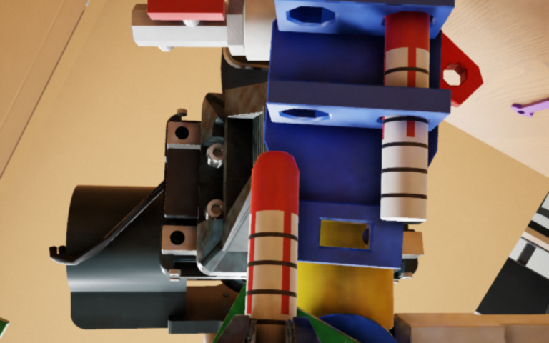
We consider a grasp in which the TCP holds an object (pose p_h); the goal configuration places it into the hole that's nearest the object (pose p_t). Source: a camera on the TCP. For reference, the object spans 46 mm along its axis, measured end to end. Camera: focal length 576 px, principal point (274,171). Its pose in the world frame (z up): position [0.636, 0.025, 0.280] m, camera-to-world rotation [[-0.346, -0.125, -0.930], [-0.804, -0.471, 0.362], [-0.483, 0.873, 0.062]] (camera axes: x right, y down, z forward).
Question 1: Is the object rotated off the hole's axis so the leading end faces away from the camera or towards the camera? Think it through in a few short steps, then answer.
If it were straight, the object would be seen about 82° from end-on
It's seen about 69° from end-on
Its rear end leans 82 - 69 = 13° towards the camera, so its leading end points away from the camera
=> Away
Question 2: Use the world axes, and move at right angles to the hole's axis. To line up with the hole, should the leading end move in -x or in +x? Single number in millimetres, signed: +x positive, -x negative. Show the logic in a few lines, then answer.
Move right ≈ 5.3 mm, along [-0.33, -0.84, -0.44]
Move away from the camera ≈ 6.2 mm, along [-0.94, 0.29, 0.15]
x: 5.3 × -0.33 + 6.2 × -0.94 = -7.6 mm
=> -7.6
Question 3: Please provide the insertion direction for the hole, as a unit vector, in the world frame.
[0.00, 0.46, -0.89]
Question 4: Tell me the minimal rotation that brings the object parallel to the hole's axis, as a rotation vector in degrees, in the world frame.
[-6, -11, -6]
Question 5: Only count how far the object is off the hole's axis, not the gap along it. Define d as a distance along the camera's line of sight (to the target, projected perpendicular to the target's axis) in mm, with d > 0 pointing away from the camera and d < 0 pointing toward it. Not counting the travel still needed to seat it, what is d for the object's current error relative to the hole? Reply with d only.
-6.2
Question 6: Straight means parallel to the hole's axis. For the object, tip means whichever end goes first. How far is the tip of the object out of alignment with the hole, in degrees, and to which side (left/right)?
2 degrees, left
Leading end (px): (276,156)
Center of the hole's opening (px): (305,114)
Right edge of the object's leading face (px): (296,157)
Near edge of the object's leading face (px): (275,149)
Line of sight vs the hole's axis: 78 degrees
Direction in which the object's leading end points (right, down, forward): [0.03, -0.94, 0.34]
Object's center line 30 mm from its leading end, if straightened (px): (267,315)
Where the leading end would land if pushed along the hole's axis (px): (279,106)
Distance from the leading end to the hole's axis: 8.2 mm
